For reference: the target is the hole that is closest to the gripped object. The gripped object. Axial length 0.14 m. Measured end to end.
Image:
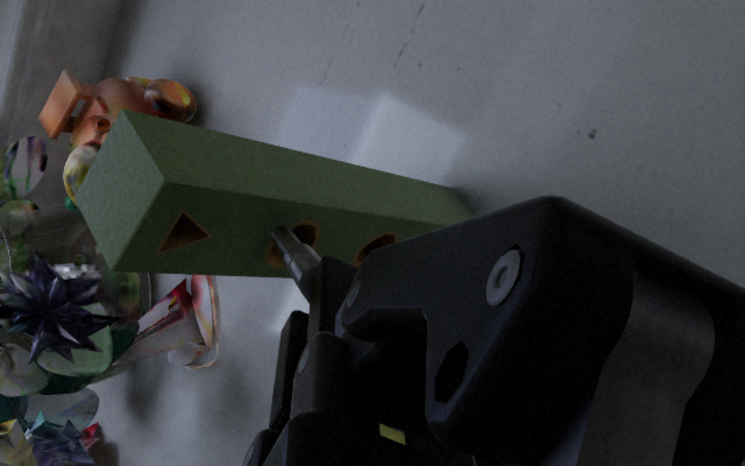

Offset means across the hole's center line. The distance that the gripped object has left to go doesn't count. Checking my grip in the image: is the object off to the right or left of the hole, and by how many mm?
Left, 2 mm

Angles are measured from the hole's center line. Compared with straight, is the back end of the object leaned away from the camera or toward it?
Toward the camera

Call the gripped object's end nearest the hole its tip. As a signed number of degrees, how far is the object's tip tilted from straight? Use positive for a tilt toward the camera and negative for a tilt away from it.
-12.4°

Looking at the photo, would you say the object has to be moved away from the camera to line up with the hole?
Yes
